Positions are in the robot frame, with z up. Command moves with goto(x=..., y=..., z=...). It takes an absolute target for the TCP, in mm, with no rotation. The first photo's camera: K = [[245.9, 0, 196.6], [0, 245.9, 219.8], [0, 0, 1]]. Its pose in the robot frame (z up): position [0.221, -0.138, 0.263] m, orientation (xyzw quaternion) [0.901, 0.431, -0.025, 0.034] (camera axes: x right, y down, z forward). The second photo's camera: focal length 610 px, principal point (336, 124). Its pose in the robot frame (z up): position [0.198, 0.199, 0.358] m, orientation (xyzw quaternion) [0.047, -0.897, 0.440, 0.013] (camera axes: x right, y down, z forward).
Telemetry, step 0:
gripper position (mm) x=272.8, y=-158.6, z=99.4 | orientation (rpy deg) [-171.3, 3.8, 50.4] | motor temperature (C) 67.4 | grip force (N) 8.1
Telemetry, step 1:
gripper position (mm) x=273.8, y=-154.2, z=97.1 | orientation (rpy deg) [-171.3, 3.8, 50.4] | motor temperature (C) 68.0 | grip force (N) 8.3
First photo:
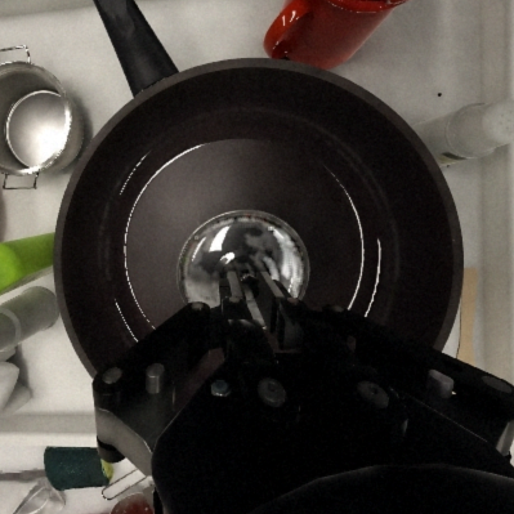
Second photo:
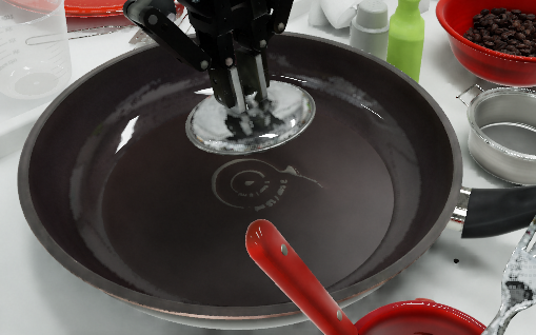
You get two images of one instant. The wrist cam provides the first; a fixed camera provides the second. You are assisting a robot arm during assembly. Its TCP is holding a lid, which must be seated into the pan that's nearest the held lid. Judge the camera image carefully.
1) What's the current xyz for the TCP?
x=273.8, y=-154.2, z=97.1
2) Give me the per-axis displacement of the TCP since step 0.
x=1.0, y=4.4, z=-2.3
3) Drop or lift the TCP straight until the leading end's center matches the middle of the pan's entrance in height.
goto(x=273.8, y=-154.2, z=84.2)
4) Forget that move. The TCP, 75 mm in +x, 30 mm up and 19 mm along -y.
goto(x=348.8, y=-173.2, z=127.1)
